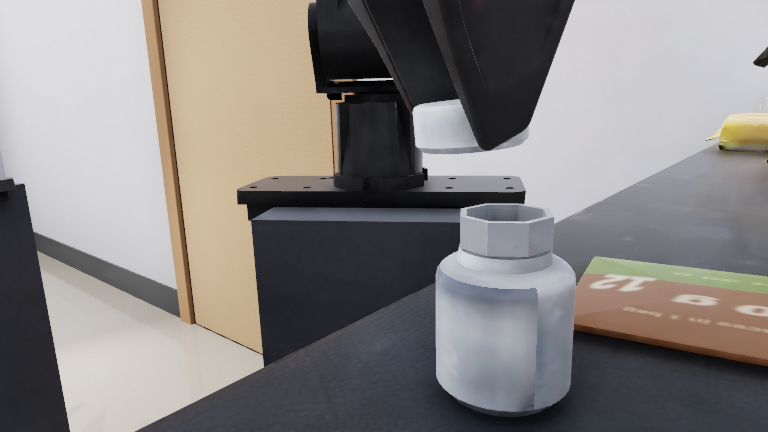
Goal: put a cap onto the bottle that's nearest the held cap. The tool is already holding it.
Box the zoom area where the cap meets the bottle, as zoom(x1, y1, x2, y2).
zoom(360, 40, 620, 300)
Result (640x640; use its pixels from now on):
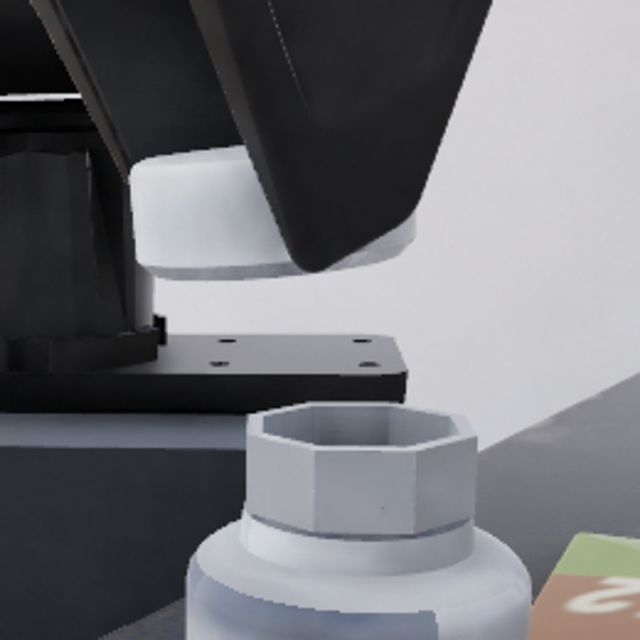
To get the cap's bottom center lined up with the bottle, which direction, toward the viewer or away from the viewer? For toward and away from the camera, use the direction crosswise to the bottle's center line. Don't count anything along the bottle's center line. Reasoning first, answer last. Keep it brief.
Bottom at [275, 262], bottle at [357, 424]
Gap along the axis ≈ 14.3 mm
Pushed straight on, it lands at [274, 404]
Its miss has a component of 19.2 px away from the viewer
Scale that way ≈ 2.16 px/mm
Offset = 19.2 / 2.16 = 8.9 mm
Answer: Toward
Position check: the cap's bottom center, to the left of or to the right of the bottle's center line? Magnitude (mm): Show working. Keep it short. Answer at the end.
Bottom at [275, 262], bottle at [357, 424]
Gap along the axis ≈ 14.3 mm
Pushed straight on, it lands at [274, 404]
Its miss has a component of 83.6 px to the left
Scale that way ≈ 10.46 px/mm
Offset = 83.6 / 10.46 = 8.0 mm
Answer: 8.0 mm left
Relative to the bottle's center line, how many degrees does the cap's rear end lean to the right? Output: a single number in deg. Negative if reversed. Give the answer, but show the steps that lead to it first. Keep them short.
Bottom at [275, 262]
10 mm back along its center line: [268, 159]
If it were straight, that would be at [276, 159]
The difference has a component of 7.8 px to the left
At about 10.44 px/mm, that's 7.8 / 10.44 = 0.7 mm
Its rear end leans asin(0.7 / 10) = 4° that way, so its bottom points to the right
Answer: -4
